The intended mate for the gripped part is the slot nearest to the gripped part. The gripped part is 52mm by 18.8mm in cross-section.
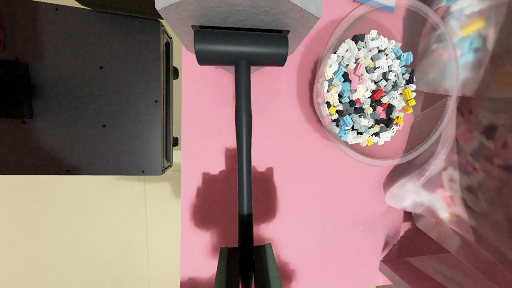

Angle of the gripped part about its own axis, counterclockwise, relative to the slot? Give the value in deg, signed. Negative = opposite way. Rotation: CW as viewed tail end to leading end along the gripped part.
-0.5
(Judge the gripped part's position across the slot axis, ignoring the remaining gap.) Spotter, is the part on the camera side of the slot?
Yes
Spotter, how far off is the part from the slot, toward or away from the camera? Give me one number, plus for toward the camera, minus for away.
+7.1 mm
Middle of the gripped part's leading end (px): (241, 32)
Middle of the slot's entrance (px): (241, 37)
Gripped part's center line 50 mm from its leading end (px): (243, 118)
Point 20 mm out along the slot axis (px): (242, 70)
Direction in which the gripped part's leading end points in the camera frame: [-0.01, -0.99, -0.14]
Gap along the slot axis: 0.7 mm
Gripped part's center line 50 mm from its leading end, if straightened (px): (243, 118)
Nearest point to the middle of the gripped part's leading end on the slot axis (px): (241, 38)
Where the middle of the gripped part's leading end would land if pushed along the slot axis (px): (241, 31)
